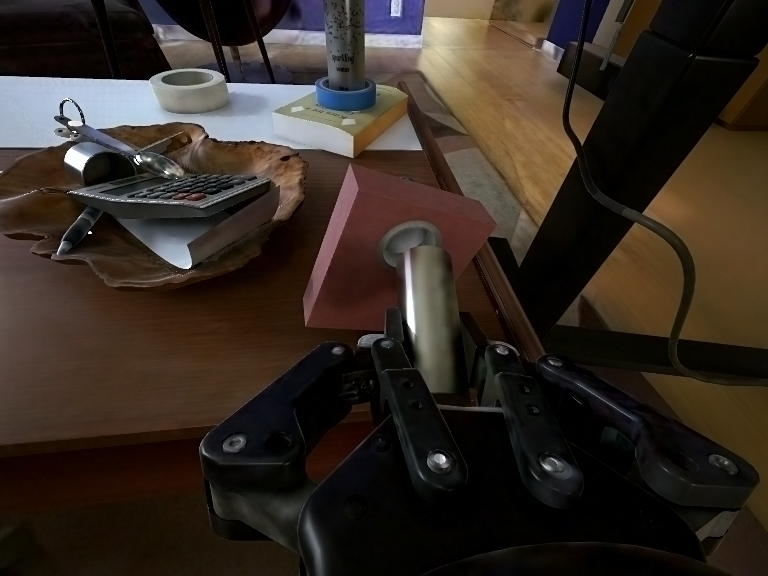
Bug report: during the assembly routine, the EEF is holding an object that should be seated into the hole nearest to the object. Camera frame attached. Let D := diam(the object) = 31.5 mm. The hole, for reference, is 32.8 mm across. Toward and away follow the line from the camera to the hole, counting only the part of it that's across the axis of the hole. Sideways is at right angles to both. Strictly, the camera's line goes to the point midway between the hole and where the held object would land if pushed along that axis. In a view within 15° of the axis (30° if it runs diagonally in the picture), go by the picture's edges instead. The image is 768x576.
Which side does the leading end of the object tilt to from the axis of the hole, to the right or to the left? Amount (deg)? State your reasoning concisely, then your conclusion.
Leading end at (423, 263)
50 mm back along its center line: (429, 344)
If it were straight, that would be at (456, 335)
The difference has a component of 27.8 px to the left
At about 2.09 px/mm, that's 27.8 / 2.09 = 13.3 mm
Its tail end leans asin(13.3 / 50) = 15° that way, so its leading end points to the right
=> Right, 15°
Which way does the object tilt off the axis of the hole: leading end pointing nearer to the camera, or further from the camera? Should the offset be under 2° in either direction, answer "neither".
Nearer
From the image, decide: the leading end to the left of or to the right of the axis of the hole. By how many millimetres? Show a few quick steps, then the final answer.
Leading end at (423, 263), hole at (409, 248)
Gap along the axis ≈ 15.3 mm
Pushed straight in, it lands at (415, 246)
Its miss has a component of 6.7 px to the right
Scale that way ≈ 1.67 px/mm
Offset = 6.7 / 1.67 = 4.0 mm
=> Right, 4.0 mm
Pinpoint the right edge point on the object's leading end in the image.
(451, 257)
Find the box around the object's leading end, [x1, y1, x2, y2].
[396, 245, 451, 279]
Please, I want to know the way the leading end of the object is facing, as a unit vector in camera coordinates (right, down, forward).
[0.01, -0.84, 0.55]
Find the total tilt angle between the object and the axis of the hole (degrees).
16°
